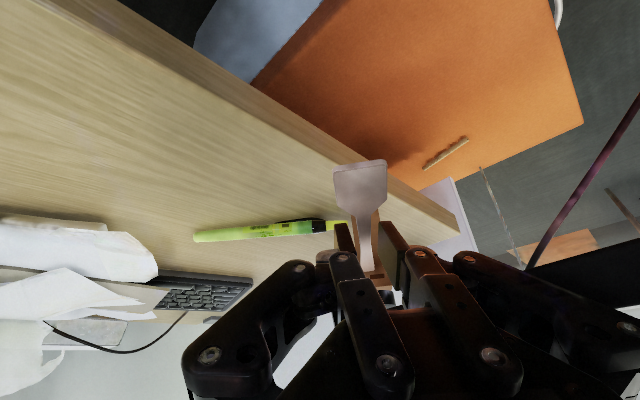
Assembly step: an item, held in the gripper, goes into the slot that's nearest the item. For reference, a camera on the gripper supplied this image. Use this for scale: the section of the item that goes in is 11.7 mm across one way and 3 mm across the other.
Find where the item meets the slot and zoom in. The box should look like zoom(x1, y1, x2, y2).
zoom(320, 200, 420, 300)
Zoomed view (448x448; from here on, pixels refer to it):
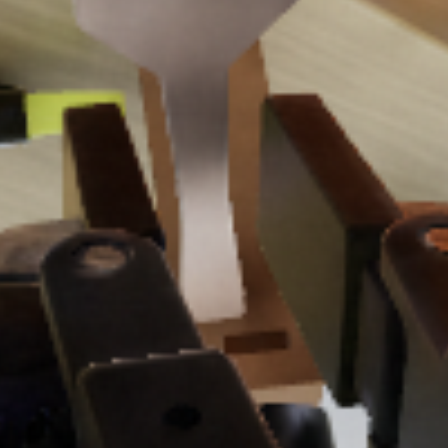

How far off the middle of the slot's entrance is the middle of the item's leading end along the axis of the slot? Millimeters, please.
Can't tell exactly from nearly end-on: probably 0 to 10 mm. A side view would help.

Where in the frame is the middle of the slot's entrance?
[255, 342]

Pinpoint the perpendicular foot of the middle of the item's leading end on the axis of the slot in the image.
[255, 341]

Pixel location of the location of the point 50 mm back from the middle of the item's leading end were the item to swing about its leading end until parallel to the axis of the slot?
[206, 218]

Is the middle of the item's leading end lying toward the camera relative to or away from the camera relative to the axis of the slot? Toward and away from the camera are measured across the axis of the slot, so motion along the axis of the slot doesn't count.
away

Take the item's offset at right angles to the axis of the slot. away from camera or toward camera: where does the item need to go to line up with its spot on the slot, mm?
toward camera, 5 mm

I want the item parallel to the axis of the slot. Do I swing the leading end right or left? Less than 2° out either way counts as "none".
none

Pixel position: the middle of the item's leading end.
[213, 313]

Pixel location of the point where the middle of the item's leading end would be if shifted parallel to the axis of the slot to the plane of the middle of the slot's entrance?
[213, 314]

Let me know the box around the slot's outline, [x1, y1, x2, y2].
[221, 329, 290, 355]

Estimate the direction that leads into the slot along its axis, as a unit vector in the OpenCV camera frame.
[0.16, 0.49, 0.86]

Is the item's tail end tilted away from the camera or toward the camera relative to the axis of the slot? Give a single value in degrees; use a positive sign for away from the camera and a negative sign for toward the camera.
0
